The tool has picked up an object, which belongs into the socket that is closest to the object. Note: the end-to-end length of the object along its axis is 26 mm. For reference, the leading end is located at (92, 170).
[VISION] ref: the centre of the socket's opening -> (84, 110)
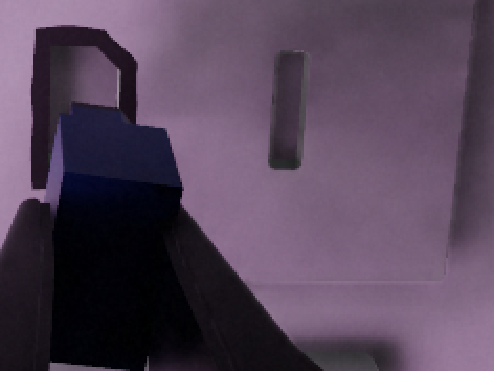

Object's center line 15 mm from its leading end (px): (99, 225)
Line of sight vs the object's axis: 23.4°
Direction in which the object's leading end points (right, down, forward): [-0.12, -0.35, 0.93]
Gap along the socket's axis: 24.7 mm
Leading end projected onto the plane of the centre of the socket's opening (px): (88, 111)

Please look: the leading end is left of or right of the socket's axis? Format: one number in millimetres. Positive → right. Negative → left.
0.5

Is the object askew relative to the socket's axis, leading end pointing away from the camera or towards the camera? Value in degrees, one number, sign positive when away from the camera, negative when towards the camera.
-4.2

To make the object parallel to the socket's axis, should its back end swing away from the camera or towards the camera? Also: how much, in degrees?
4.2° towards

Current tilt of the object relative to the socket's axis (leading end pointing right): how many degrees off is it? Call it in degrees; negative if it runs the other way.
-1.4
